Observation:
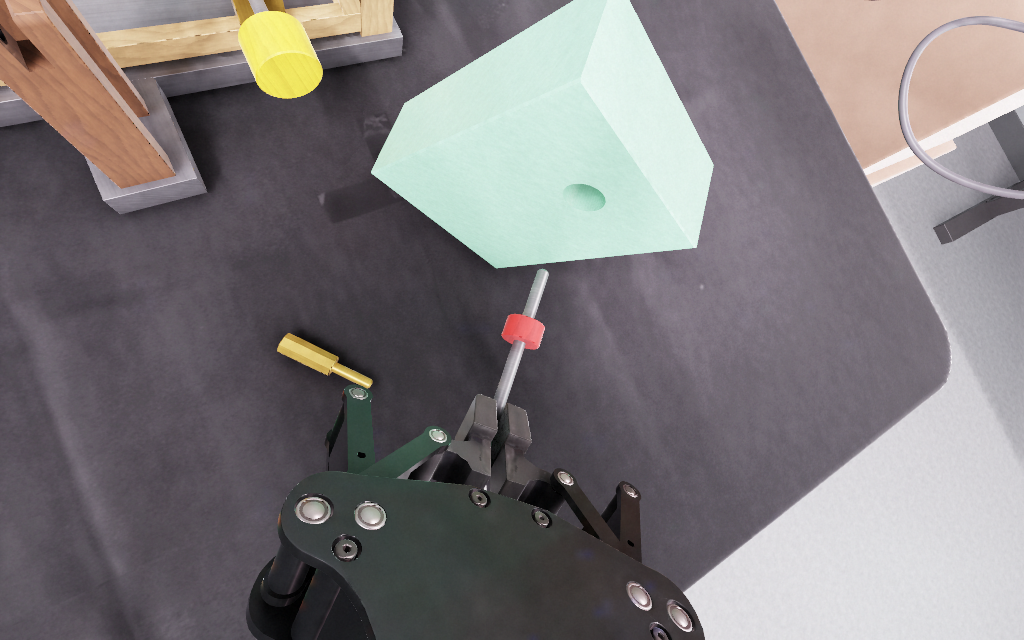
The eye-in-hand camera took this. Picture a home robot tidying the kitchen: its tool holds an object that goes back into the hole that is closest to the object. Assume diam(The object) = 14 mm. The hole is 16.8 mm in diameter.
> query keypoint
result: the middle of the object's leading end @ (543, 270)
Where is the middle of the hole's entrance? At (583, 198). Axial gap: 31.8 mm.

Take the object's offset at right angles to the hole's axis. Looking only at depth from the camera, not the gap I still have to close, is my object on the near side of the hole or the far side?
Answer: It's on the far side.
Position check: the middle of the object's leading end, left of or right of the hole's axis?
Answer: left
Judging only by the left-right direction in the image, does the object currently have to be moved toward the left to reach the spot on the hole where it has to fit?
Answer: No
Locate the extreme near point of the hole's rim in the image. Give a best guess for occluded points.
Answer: (588, 185)
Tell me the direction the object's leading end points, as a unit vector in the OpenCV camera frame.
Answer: [0.32, -0.91, 0.28]
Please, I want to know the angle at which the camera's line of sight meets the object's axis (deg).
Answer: 66°
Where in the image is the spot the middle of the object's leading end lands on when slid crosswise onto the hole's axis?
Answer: (561, 270)
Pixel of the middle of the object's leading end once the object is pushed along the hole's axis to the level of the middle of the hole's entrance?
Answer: (566, 200)
